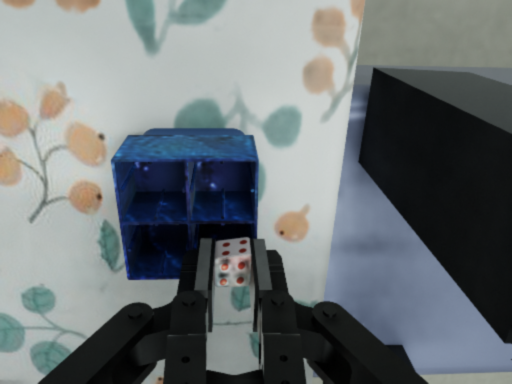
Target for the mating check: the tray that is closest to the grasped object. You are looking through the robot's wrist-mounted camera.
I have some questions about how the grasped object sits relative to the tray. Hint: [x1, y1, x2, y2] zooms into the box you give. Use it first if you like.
[150, 170, 300, 320]
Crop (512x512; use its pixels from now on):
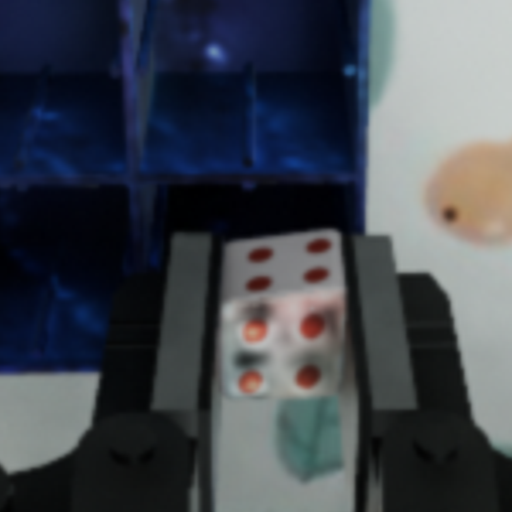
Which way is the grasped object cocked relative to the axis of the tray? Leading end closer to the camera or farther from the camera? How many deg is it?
1 degree closer
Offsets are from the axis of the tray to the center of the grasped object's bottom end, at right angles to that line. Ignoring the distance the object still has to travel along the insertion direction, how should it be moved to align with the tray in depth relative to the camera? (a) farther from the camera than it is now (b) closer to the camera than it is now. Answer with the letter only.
a
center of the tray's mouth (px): [249, 276]
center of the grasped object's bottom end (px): [282, 279]
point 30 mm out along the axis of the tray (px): [249, 409]
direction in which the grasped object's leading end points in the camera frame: [-0.06, -0.42, 0.91]
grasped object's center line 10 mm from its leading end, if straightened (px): [283, 320]
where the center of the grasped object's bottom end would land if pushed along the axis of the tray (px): [281, 269]
